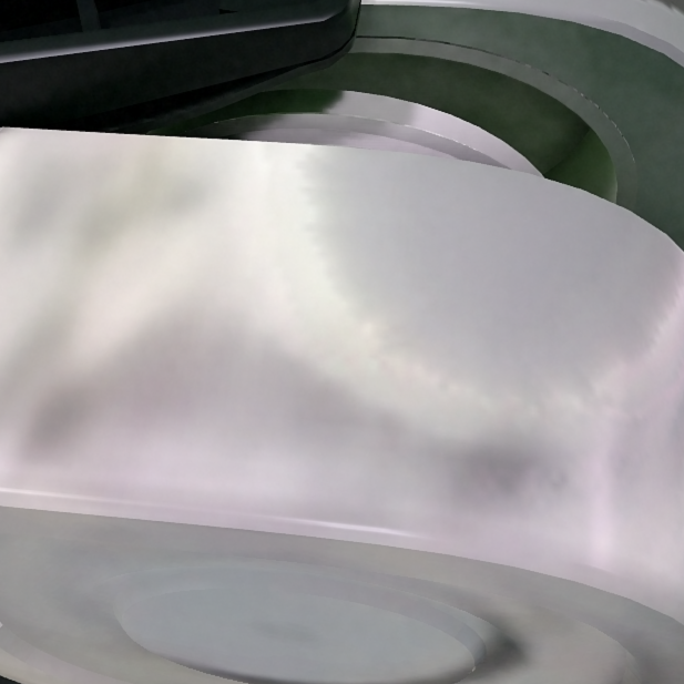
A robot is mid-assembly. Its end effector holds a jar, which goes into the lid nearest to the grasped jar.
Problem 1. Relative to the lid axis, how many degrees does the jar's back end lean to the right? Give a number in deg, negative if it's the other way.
-3.2
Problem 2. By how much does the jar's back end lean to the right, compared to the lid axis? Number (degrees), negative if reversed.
-3.2
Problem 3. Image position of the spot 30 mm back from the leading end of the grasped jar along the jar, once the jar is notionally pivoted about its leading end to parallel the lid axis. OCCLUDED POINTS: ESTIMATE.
(318,619)
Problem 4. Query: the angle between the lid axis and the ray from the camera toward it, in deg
57.3 degrees
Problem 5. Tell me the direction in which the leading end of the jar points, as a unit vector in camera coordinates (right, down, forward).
[0.13, -0.82, 0.56]
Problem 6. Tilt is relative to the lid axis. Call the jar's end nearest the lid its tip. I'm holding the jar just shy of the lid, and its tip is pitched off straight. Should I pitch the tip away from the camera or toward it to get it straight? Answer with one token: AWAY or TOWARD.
TOWARD
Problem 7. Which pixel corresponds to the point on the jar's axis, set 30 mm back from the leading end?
(293,614)
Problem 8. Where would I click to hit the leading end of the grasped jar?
(333,233)
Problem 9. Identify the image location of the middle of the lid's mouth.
(370,207)
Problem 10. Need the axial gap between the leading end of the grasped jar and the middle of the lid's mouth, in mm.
2.6 mm
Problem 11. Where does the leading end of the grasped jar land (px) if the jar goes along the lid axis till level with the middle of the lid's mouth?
(334,205)
